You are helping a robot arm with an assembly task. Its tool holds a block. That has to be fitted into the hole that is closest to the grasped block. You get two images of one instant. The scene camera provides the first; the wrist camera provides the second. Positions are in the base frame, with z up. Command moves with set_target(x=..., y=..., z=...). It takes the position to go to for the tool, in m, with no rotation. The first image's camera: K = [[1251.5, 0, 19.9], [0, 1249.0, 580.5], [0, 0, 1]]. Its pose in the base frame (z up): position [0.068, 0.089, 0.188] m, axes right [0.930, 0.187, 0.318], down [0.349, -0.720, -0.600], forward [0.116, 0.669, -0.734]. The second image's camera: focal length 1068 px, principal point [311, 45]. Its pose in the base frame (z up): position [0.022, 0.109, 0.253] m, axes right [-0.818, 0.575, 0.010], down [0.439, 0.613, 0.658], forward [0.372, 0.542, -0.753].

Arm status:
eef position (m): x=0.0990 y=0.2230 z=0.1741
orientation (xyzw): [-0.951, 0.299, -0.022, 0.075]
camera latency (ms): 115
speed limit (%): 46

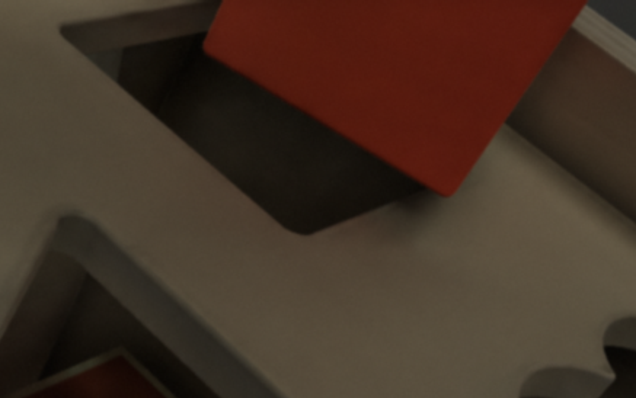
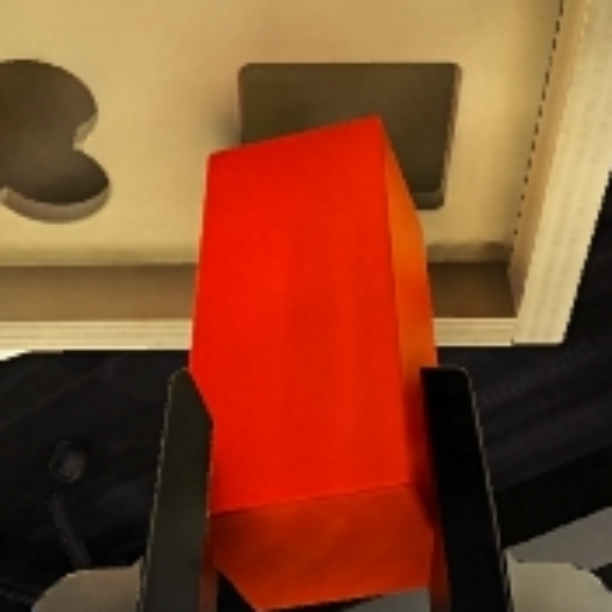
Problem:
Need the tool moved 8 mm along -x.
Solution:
set_target(x=0.0910, y=0.2230, z=0.1741)
